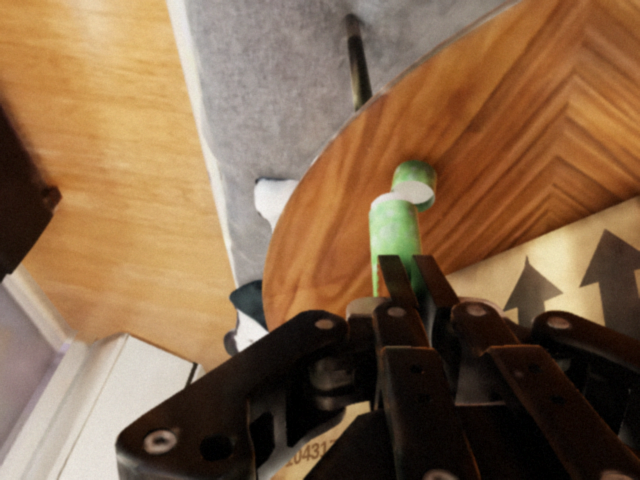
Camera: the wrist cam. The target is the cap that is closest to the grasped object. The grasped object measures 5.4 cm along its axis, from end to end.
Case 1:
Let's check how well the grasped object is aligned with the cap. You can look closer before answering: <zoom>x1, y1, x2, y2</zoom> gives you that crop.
<zoom>290, 100, 490, 300</zoom>
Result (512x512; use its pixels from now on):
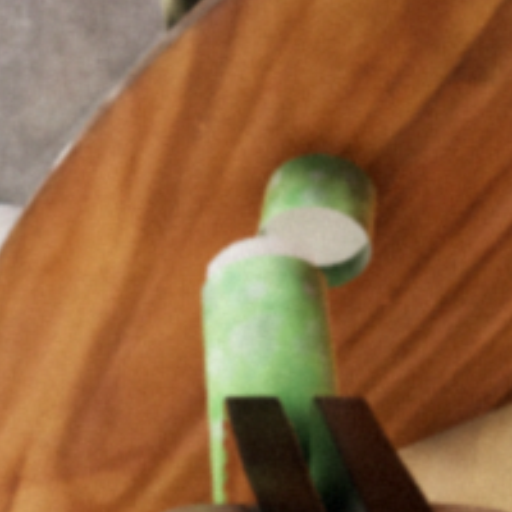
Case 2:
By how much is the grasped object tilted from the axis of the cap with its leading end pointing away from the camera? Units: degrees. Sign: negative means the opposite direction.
-10.0
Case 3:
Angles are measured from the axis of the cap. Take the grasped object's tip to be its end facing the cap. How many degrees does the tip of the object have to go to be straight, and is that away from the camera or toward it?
10.0°, away from the camera
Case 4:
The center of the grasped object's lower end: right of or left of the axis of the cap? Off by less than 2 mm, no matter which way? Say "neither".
Left
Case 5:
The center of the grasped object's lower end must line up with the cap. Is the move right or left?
Right
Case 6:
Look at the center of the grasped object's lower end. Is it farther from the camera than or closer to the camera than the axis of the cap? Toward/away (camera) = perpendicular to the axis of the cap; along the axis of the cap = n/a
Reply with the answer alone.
Closer
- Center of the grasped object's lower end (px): (261, 264)
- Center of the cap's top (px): (316, 229)
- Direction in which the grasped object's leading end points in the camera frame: [-0.01, -0.86, 0.51]
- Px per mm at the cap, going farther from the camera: 4.6
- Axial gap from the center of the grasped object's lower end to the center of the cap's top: 20.1 mm
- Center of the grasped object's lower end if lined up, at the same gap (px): (303, 318)
